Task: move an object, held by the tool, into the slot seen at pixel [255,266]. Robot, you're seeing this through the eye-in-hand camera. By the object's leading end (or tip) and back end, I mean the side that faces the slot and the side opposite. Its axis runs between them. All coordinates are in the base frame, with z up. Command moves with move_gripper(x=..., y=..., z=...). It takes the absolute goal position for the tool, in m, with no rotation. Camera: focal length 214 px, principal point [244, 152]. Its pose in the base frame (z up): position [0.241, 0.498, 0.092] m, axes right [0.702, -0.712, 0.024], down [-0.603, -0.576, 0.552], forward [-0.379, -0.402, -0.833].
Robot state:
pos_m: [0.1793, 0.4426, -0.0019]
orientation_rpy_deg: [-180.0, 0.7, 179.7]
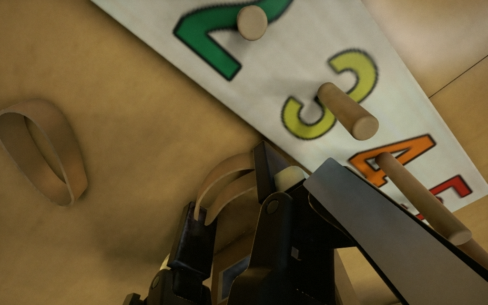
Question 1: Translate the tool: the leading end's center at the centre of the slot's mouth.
move_gripper(x=0.1586, y=0.4082, z=0.0170)
